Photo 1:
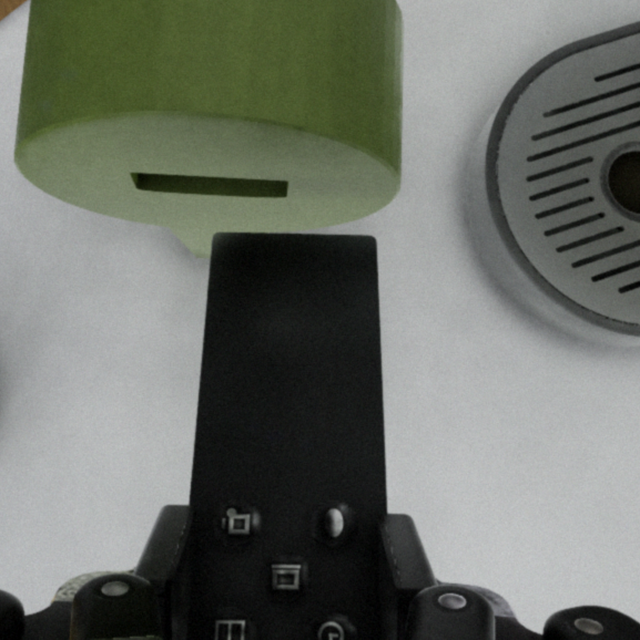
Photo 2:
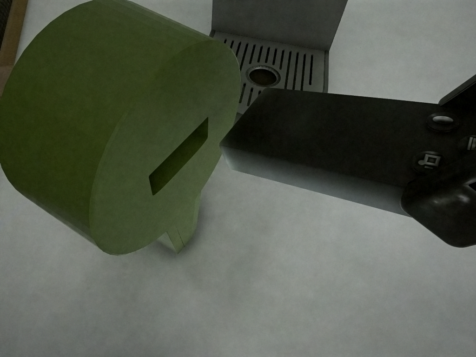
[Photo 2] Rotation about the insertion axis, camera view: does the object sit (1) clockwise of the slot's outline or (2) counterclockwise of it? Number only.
2
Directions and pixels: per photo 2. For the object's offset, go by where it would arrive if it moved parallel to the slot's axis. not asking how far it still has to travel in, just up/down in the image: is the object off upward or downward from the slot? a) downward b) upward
b
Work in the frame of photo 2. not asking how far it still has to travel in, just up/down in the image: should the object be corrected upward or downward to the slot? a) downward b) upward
a
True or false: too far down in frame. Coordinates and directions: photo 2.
False
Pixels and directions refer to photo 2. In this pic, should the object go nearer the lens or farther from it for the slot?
Nearer
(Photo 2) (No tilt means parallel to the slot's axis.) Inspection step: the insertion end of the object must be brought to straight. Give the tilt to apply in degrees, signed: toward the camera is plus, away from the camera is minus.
17°
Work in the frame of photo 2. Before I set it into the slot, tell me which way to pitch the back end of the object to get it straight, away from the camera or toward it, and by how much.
Away from the camera by 17°
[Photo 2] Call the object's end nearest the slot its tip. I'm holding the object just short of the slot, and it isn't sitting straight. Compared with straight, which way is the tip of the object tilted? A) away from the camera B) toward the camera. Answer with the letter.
A
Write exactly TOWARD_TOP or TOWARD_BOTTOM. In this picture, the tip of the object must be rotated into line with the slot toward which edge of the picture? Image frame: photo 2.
TOWARD_TOP
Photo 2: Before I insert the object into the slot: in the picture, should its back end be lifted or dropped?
Dropped
